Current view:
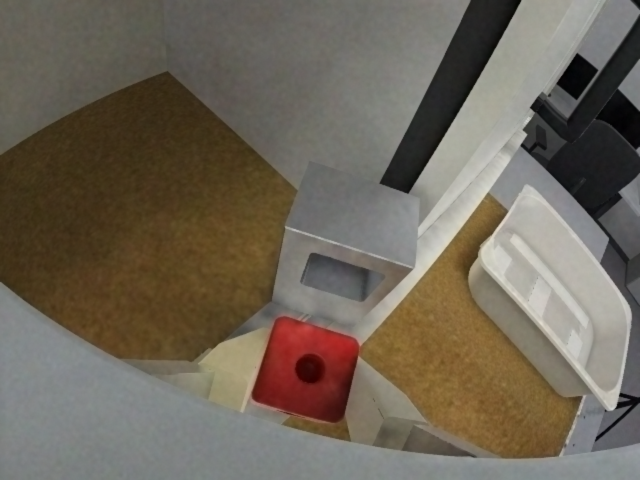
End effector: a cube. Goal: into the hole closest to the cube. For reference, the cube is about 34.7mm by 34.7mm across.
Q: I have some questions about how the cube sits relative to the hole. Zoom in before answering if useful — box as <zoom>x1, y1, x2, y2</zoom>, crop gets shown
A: <zoom>160, 180, 460, 480</zoom>
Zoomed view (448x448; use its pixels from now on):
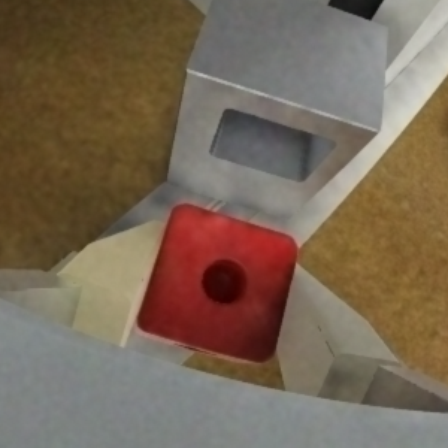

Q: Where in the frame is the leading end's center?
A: (227, 233)

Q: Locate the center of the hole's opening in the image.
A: (268, 149)

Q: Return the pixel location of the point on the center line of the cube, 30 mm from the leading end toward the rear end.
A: (199, 333)

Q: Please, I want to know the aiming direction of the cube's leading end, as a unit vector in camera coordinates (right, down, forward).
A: [0.24, -0.80, 0.55]

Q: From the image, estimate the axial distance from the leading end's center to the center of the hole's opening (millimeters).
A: 31.5 mm

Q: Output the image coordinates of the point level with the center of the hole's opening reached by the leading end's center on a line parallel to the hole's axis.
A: (251, 139)

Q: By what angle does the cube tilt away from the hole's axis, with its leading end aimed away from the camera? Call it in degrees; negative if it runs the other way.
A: 1

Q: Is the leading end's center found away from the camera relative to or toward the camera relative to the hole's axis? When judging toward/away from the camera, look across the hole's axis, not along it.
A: Toward

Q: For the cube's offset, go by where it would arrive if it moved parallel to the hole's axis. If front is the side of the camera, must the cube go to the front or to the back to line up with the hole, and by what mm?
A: To the back, 3.9 mm.

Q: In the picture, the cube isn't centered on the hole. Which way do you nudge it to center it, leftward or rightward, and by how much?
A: Rightward, 5.9 mm

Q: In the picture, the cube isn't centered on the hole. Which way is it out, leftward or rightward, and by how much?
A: Leftward, 5.9 mm

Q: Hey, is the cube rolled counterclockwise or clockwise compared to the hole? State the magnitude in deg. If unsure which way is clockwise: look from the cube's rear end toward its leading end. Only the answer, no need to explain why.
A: Clockwise, 2 degrees
